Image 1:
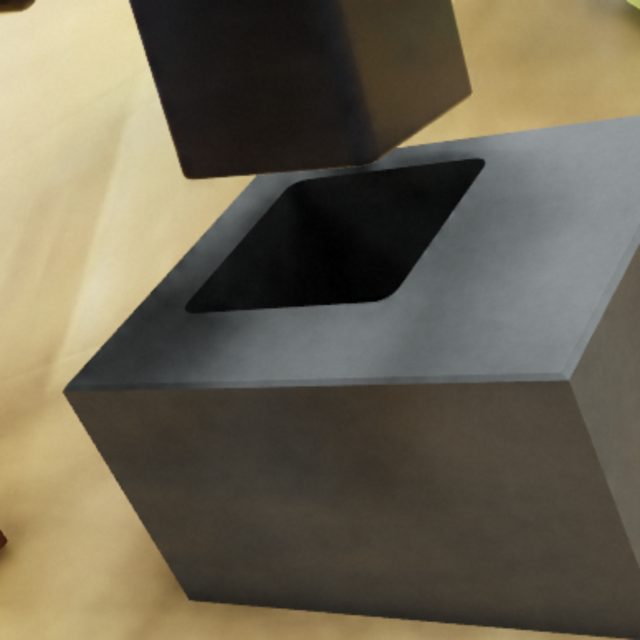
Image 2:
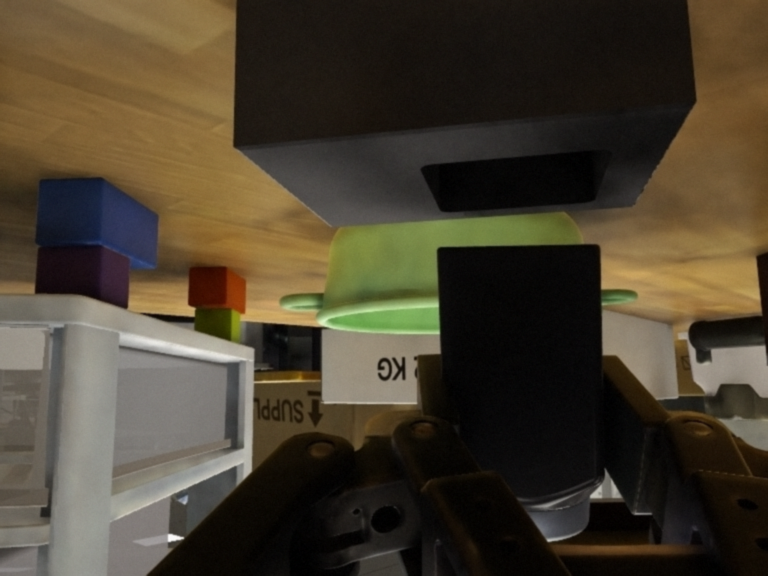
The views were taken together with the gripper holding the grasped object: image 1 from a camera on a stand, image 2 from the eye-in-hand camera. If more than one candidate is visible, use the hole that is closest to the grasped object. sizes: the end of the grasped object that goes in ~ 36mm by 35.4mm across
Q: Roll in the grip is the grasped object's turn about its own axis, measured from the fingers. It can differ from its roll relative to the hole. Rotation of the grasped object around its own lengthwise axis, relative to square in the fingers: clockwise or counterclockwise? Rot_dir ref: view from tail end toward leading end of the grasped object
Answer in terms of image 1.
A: counterclockwise

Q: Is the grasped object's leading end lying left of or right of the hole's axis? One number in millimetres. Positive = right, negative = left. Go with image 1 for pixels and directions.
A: 6

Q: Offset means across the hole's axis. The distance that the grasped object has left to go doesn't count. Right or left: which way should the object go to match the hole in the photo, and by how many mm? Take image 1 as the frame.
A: Left, 6 mm

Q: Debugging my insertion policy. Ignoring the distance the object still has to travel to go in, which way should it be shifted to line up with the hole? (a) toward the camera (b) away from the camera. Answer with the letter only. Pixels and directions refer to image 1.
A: a

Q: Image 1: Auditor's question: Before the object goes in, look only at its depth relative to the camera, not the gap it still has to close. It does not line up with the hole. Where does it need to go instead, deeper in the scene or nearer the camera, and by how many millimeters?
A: Nearer the camera, 7 mm

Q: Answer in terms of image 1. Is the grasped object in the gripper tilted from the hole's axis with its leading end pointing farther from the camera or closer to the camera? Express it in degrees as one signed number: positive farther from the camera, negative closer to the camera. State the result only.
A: -8

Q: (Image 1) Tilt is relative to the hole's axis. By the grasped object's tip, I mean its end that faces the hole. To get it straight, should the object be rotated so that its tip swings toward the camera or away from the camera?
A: Away from the camera

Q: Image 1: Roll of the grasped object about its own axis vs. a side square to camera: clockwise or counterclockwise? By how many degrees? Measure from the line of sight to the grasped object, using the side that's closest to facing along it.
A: 35° clockwise
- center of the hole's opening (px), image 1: (335, 234)
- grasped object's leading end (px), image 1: (331, 137)
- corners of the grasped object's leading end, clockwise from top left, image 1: (176, 182), (298, 112), (480, 92), (372, 167)
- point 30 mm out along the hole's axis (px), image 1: (258, 63)
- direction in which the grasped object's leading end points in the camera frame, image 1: [0.23, 0.91, 0.36]
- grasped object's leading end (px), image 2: (517, 245)
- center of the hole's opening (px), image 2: (514, 185)
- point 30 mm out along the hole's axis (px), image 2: (520, 313)
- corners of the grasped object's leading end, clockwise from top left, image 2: (435, 247), (602, 243), (585, 244), (451, 246)
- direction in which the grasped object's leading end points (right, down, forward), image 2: [-0.02, -1.00, -0.06]
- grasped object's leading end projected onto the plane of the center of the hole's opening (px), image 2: (514, 196)
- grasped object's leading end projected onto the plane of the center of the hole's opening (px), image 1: (360, 203)

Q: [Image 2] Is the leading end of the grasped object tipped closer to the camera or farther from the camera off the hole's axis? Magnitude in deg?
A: 12° closer

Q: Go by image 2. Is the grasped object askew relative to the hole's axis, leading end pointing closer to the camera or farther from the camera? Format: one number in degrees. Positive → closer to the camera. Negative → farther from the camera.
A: 12
